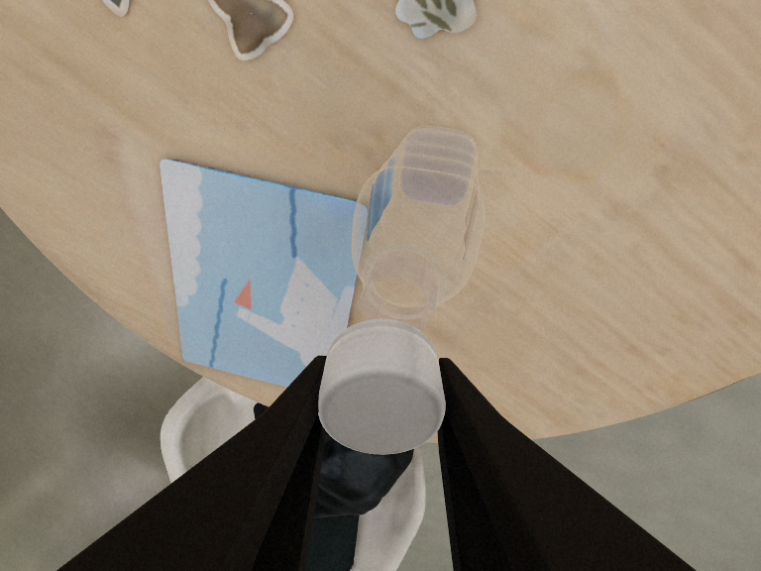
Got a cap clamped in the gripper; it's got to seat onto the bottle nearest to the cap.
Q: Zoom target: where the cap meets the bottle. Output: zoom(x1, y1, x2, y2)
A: zoom(290, 200, 520, 430)
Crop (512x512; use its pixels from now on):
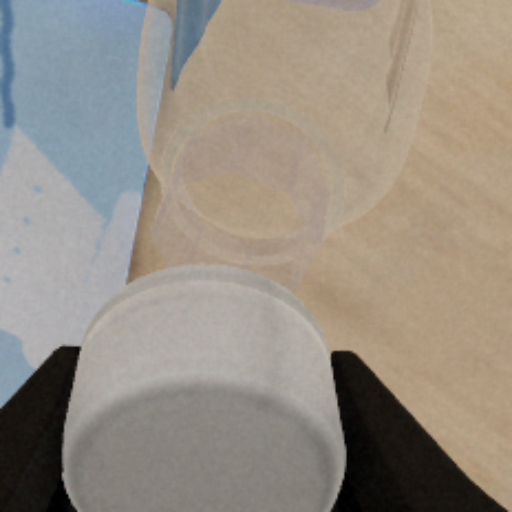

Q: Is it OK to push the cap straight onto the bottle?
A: Not yet. Swing the cap's back end 10° left, pivoting on its leading end. Shift the cap 2.0 mm to the near side. Then slide it straight on.

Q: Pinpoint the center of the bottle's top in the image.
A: x=234, y=237

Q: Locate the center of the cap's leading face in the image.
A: x=204, y=353

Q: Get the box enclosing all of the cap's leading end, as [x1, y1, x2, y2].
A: [87, 256, 322, 436]

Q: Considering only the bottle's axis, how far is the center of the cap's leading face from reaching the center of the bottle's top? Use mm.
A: 24.9 mm

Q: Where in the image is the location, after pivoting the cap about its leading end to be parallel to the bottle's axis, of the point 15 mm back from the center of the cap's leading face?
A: x=181, y=437

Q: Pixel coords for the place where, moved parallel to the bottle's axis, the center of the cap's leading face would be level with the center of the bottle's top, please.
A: x=233, y=248
